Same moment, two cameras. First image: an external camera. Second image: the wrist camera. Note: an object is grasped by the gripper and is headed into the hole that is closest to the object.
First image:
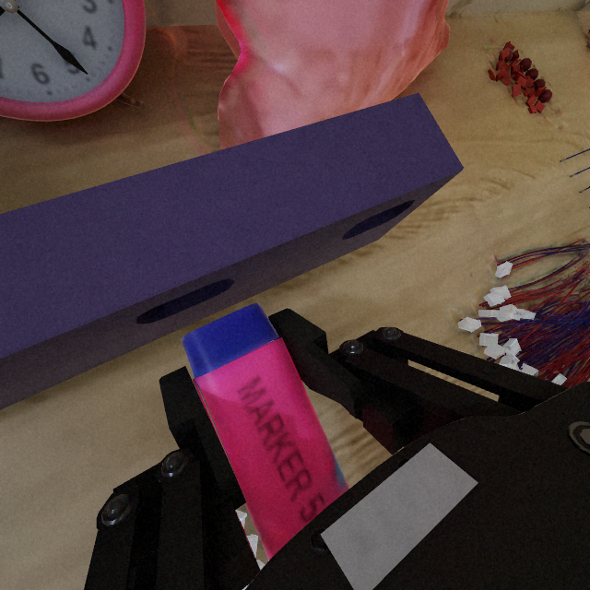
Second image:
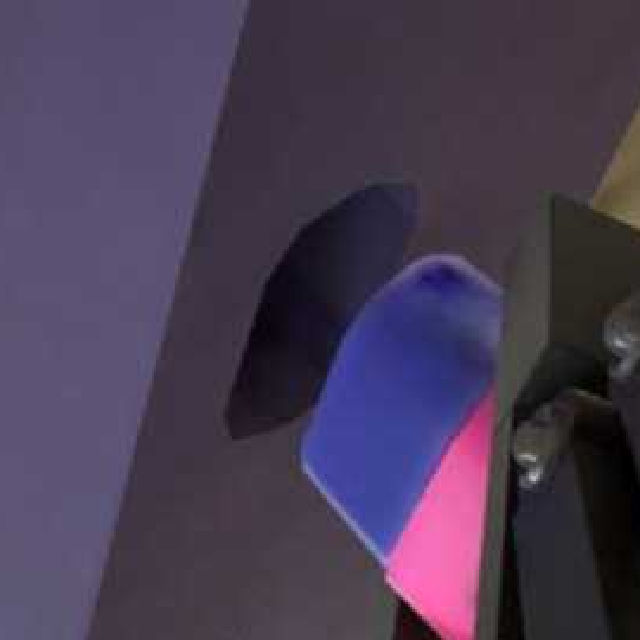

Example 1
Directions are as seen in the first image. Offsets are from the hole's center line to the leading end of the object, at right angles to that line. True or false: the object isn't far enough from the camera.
True

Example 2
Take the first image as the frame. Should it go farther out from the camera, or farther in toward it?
Farther out from the camera, 5 mm.

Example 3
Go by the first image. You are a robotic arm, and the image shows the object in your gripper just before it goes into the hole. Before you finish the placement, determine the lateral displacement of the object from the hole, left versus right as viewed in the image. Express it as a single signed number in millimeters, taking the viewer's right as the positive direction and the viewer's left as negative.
+6 mm
